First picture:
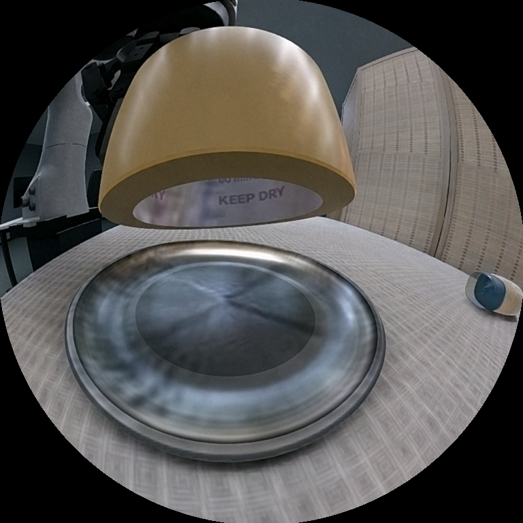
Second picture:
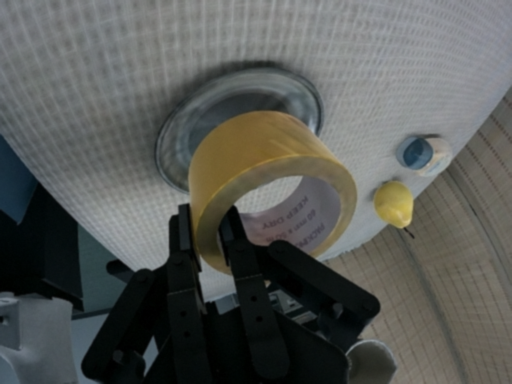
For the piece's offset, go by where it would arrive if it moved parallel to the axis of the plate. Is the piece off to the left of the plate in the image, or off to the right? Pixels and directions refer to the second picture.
It's off to the left.
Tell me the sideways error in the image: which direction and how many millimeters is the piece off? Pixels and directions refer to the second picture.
Left, 0.7 mm
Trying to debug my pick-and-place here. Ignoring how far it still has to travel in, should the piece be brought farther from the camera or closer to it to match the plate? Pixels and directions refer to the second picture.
Farther
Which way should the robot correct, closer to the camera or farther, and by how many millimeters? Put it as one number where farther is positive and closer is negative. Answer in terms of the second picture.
+1.2 mm
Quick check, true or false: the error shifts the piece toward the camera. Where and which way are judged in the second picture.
True
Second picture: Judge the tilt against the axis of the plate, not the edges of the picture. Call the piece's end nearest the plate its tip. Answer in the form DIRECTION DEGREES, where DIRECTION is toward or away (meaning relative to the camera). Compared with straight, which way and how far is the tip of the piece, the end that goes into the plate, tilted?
away 19
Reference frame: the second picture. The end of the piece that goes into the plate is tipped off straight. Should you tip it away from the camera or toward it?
toward
